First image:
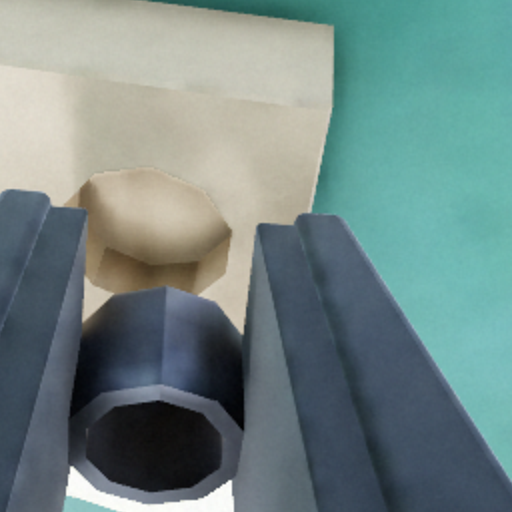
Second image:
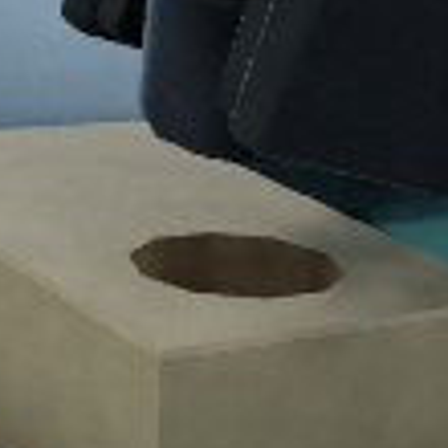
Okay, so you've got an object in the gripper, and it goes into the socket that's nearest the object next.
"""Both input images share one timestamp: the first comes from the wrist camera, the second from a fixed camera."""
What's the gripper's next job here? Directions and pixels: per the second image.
Tilt the object's tail end 4° to the left and 6° away from the viewer, pivoting on its leading end. Shift the object 0.44 cm away from the viewer. Then slide it straight in.
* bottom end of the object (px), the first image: [160, 347]
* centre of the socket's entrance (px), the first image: [145, 239]
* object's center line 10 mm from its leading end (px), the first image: [155, 440]
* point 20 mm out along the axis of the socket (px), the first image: [99, 393]
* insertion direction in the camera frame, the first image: [0.16, -0.54, 0.83]
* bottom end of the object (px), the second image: [243, 130]
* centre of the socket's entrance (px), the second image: [237, 264]
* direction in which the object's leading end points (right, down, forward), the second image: [-0.17, 0.82, 0.54]
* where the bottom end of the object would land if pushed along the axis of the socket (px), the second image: [235, 281]
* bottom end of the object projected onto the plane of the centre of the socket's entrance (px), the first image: [179, 265]
